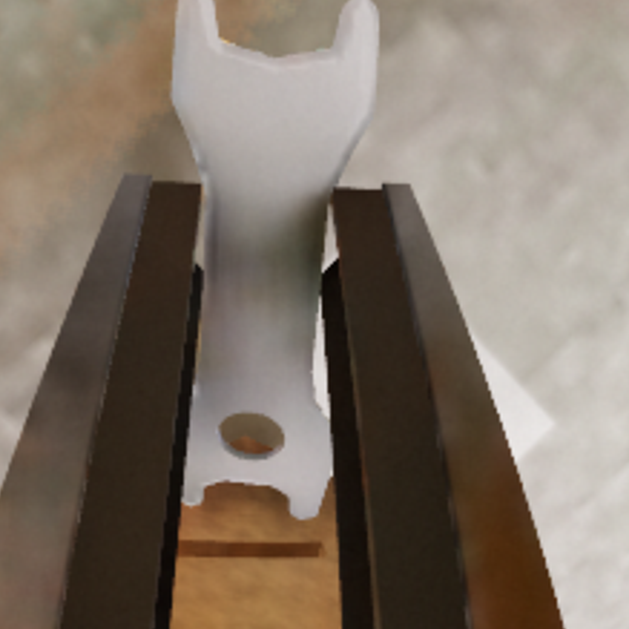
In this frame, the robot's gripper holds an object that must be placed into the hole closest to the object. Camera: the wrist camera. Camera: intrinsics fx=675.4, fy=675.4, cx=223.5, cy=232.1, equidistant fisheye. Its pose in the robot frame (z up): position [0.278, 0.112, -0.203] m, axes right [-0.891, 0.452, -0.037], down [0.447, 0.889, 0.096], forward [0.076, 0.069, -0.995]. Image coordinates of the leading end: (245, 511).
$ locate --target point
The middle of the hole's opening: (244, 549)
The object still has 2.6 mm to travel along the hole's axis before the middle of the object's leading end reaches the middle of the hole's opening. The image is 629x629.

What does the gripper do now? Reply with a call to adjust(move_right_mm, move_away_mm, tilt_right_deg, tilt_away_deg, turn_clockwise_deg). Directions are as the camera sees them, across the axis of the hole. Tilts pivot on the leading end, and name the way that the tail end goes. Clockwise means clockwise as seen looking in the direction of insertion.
adjust(0.3, -8.4, -1, -8, -7)
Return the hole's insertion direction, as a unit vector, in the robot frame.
[0.41, 0.76, -0.50]
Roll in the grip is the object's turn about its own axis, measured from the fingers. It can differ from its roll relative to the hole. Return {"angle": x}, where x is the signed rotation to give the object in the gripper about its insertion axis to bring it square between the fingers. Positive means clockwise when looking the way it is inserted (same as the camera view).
{"angle": -6}
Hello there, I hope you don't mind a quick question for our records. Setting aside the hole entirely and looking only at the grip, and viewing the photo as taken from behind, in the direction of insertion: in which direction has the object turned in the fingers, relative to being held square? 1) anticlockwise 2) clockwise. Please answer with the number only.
2
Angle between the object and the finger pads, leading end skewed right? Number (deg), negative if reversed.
0
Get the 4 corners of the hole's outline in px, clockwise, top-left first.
(162, 539), (323, 541), (325, 557), (160, 555)
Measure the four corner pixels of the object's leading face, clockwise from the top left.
(183, 498), (311, 514), (310, 522), (181, 506)
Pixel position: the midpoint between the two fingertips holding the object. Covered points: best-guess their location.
(264, 243)
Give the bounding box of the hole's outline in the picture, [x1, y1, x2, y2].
[160, 539, 325, 557]
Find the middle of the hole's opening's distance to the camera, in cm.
14.9 cm
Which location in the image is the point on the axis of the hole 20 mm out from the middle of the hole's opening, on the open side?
(247, 502)
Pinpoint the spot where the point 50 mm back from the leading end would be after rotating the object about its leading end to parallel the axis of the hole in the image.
(254, 355)
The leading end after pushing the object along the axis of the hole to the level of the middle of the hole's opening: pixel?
(245, 517)
